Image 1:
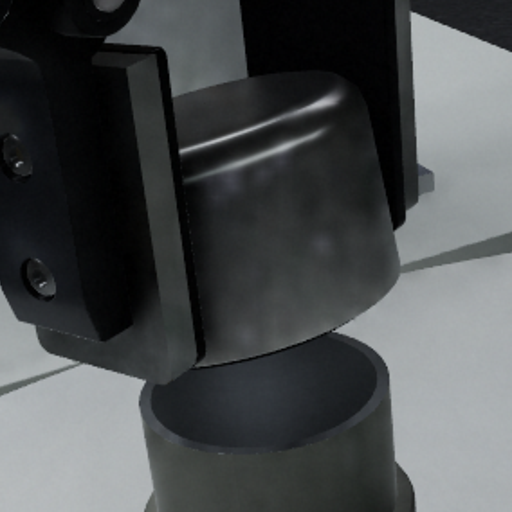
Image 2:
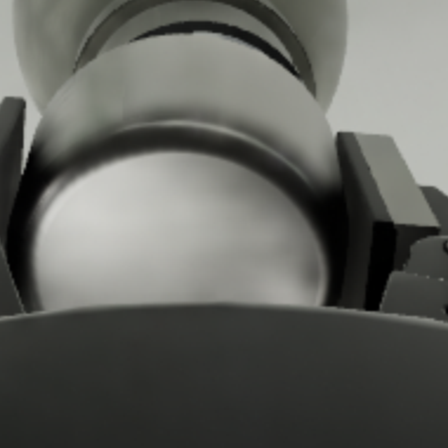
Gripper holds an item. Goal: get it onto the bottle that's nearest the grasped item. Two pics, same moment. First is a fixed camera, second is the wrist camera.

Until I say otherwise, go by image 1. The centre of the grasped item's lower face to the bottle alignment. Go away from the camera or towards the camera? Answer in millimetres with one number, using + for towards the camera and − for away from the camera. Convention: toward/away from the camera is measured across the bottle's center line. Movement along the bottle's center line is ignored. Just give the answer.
2.8

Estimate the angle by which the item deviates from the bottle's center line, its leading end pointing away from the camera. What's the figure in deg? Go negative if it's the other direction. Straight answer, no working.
-8

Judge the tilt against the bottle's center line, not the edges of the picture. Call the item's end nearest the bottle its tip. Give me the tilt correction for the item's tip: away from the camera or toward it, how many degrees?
Away from the camera, 8°

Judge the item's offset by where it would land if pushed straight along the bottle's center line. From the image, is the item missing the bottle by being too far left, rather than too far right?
Yes

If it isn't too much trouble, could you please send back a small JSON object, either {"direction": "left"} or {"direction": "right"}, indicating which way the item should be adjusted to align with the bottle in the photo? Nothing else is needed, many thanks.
{"direction": "right"}

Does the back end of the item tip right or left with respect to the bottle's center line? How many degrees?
7 degrees left

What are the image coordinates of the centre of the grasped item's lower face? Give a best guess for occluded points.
x=247, y=313

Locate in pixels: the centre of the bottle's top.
x=262, y=385

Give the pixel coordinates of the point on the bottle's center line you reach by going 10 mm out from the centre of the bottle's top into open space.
x=253, y=317

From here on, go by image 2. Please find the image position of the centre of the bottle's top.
x=197, y=138

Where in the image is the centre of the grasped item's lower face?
x=184, y=173

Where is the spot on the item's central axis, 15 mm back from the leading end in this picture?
x=181, y=230

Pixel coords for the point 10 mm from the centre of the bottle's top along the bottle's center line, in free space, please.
x=200, y=158

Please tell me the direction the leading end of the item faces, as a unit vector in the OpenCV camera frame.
[-0.02, -0.39, 0.92]

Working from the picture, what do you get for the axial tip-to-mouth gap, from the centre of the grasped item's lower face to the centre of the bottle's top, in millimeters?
9.2

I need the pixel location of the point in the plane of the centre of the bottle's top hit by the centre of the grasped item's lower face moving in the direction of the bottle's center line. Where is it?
x=183, y=153

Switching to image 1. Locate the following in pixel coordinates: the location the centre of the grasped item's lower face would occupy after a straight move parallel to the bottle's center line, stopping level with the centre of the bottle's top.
x=255, y=375
